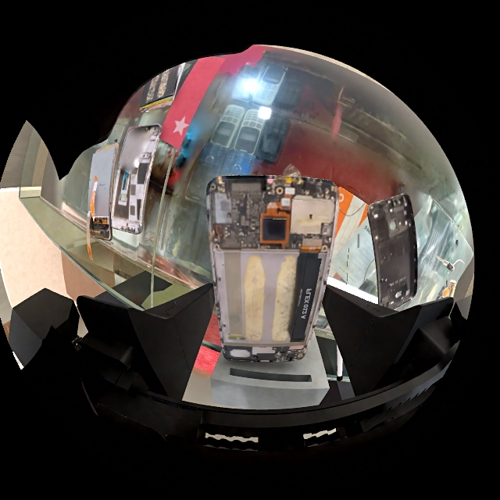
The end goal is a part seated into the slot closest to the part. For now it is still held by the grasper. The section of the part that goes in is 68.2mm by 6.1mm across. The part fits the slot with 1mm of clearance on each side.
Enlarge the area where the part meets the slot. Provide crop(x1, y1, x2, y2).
crop(120, 150, 400, 430)
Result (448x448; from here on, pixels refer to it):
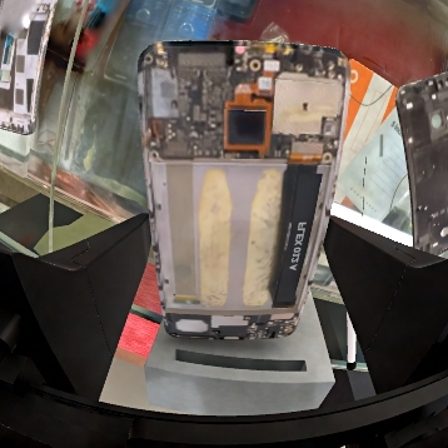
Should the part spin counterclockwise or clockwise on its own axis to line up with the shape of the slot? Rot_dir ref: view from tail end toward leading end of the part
clockwise
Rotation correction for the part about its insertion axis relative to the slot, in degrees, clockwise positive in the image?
+5
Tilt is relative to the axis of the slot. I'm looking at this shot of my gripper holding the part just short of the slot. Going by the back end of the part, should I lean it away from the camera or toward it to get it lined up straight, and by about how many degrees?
Away from the camera, 9°
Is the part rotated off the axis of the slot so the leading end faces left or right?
right
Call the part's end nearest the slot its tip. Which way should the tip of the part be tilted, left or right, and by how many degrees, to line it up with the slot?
Left, 2 degrees
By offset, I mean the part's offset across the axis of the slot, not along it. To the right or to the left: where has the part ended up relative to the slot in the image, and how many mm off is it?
To the left, 9 mm
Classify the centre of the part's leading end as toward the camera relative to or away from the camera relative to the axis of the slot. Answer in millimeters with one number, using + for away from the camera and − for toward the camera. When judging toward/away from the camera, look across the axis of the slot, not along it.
12
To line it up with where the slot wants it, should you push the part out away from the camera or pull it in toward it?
Pull in
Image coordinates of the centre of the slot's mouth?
[241, 363]
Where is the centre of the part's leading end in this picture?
[230, 335]
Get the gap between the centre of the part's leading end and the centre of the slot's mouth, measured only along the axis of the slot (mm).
8 mm
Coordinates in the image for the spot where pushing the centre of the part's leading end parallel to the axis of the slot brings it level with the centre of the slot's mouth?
[228, 345]
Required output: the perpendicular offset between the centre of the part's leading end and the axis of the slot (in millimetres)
15 mm
